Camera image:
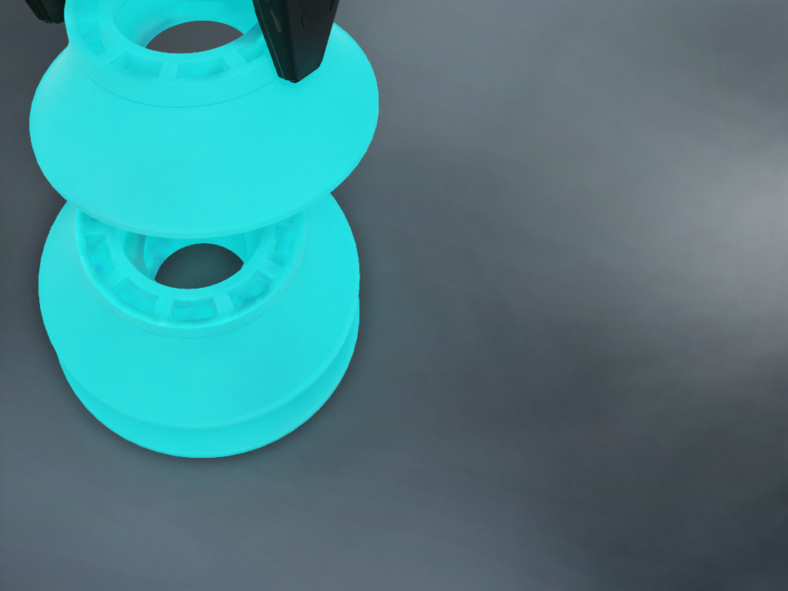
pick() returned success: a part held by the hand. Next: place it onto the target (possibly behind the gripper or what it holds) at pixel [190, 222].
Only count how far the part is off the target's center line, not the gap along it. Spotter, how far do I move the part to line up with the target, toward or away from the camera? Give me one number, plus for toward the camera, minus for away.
+16.1 mm

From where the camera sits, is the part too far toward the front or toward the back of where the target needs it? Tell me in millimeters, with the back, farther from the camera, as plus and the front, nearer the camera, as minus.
+16.1 mm

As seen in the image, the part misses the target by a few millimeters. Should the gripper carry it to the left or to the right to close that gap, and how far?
To the left, 5.8 mm

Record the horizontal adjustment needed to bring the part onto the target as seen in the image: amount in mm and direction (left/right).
5.8 mm left

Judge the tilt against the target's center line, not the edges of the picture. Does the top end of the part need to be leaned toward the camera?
Yes

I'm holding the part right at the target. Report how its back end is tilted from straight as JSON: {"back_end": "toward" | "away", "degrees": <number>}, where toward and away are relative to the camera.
{"back_end": "away", "degrees": 17}

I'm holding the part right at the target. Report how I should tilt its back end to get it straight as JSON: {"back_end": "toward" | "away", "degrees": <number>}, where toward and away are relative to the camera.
{"back_end": "toward", "degrees": 17}
